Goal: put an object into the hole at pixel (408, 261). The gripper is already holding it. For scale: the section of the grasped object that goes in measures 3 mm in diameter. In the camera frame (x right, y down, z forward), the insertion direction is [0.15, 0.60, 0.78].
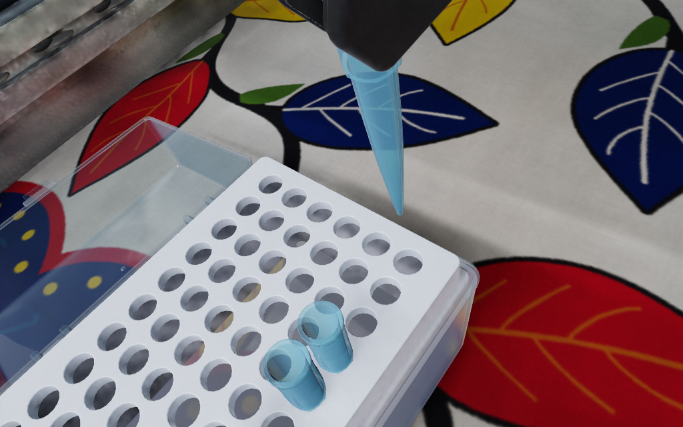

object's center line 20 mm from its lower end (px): [392, 171]
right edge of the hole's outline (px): [423, 260]
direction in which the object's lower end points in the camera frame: [0.19, 0.42, 0.89]
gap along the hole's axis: 17 mm
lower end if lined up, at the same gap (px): [405, 224]
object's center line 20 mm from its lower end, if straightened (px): [395, 155]
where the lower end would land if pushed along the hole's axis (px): [403, 250]

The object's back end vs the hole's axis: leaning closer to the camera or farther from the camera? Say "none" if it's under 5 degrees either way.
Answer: closer

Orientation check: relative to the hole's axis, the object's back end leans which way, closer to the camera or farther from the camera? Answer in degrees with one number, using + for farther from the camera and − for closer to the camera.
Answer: -12.0

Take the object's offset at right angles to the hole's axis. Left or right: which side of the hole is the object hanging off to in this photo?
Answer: left

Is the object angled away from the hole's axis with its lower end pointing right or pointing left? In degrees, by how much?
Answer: 2.3 degrees right

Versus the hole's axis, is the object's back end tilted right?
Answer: no

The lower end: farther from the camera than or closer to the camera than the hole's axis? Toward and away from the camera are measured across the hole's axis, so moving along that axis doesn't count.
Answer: farther
